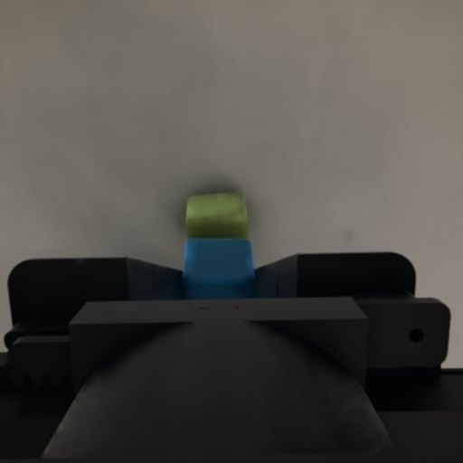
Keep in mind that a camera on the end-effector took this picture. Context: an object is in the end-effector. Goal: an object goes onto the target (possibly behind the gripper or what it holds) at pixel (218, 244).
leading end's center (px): [218, 261]
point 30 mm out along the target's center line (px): [220, 284]
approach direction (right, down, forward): [-0.05, -0.49, 0.87]
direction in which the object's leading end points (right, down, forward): [-0.03, -0.56, 0.83]
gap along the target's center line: 11.0 mm
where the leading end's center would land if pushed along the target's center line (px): [217, 247]
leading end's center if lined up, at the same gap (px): [219, 258]
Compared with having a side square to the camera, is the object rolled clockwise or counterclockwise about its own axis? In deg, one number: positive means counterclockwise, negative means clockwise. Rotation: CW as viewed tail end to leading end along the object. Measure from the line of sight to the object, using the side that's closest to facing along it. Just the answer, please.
-1
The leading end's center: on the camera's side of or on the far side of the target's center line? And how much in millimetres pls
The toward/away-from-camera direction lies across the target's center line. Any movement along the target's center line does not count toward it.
1.7 mm to the far side
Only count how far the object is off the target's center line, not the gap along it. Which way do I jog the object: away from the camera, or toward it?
toward
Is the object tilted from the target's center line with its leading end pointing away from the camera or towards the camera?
towards
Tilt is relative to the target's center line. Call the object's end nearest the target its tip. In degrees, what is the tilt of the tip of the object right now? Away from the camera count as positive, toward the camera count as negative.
-5°
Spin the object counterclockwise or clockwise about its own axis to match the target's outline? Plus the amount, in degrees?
6° counterclockwise
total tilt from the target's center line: 5°
